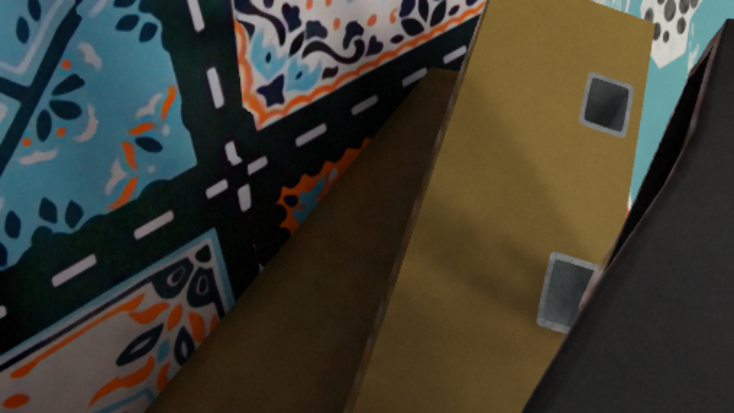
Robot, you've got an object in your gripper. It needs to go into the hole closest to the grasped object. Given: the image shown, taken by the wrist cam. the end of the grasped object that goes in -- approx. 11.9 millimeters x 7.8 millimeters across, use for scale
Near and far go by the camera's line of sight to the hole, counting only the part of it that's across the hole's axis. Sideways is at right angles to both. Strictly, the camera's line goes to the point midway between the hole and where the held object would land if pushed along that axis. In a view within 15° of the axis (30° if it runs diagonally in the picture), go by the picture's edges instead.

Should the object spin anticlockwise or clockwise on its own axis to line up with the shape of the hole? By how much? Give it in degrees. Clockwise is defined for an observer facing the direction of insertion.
12° anticlockwise
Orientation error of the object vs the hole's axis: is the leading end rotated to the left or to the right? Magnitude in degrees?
1° left
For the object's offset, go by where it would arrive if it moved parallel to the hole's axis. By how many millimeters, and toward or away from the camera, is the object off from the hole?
2 mm toward the camera.
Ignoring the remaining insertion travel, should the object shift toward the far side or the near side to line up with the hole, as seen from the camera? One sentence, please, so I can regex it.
It should shift toward the far side.
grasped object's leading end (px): (603, 303)
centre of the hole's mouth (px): (571, 294)
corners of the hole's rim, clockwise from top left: (554, 258), (599, 271), (588, 332), (541, 319)
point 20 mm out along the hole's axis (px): (609, 230)
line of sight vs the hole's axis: 36°
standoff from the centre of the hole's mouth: 6 mm
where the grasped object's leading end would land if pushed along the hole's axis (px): (592, 321)
